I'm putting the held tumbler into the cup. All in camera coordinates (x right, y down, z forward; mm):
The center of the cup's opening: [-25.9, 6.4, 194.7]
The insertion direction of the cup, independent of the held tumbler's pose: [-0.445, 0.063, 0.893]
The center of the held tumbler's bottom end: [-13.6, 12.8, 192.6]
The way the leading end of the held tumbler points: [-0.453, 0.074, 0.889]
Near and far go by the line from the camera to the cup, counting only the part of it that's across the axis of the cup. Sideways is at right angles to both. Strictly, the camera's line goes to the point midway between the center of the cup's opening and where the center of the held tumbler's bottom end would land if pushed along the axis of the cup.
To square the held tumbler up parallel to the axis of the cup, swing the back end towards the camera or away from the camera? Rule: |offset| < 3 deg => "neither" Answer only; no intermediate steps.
neither

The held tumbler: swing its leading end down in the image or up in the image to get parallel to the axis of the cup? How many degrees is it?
1 deg up

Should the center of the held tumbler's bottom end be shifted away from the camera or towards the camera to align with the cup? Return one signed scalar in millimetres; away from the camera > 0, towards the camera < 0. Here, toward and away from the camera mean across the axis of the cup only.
-10.0

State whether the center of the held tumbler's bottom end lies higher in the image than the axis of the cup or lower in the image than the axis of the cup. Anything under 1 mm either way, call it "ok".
Lower
